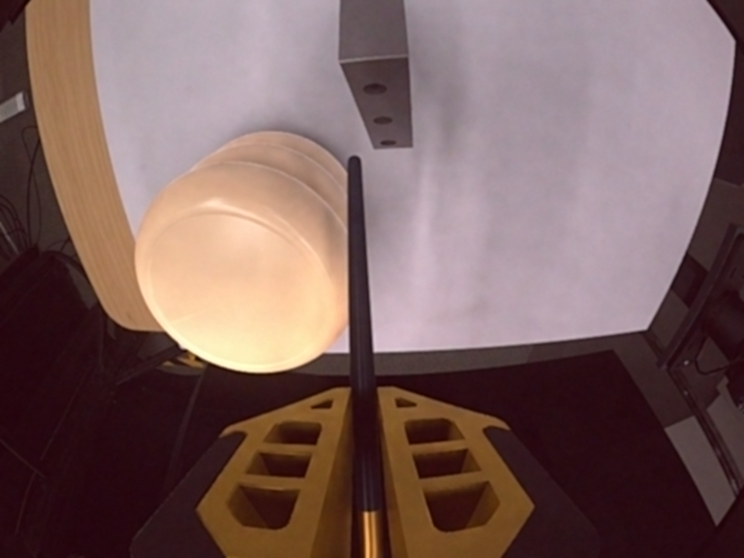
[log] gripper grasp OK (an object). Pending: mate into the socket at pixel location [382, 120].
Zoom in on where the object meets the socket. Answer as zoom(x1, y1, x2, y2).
zoom(270, 90, 450, 270)
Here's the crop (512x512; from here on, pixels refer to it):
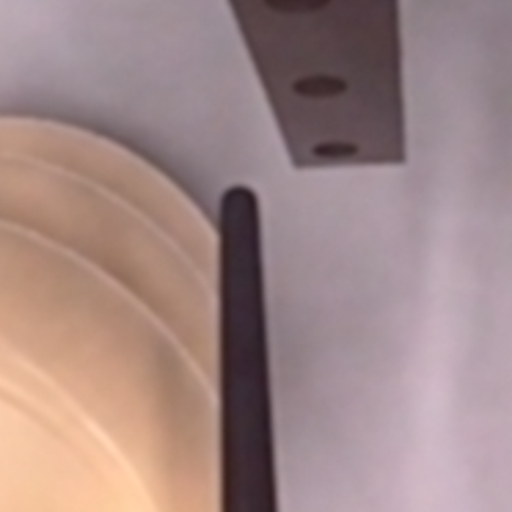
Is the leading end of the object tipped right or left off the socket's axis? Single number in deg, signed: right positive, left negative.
-1
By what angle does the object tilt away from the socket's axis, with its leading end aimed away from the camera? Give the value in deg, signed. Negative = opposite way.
8
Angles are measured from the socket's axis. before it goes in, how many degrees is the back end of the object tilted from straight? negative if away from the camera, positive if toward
+8°
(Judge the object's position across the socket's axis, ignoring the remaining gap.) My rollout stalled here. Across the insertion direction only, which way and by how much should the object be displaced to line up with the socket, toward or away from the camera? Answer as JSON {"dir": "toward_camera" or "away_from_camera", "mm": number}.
{"dir": "away_from_camera", "mm": 3}
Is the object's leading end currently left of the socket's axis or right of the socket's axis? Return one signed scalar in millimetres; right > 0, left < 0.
-9
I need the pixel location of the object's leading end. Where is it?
(238, 187)
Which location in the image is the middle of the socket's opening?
(319, 86)
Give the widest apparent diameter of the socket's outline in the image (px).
56
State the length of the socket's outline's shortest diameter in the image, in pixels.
23
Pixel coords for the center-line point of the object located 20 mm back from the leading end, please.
(244, 360)
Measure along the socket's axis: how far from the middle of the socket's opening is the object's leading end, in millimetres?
13 mm
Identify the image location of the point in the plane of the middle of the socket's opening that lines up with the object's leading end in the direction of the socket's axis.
(237, 78)
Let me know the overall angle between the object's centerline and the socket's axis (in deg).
8
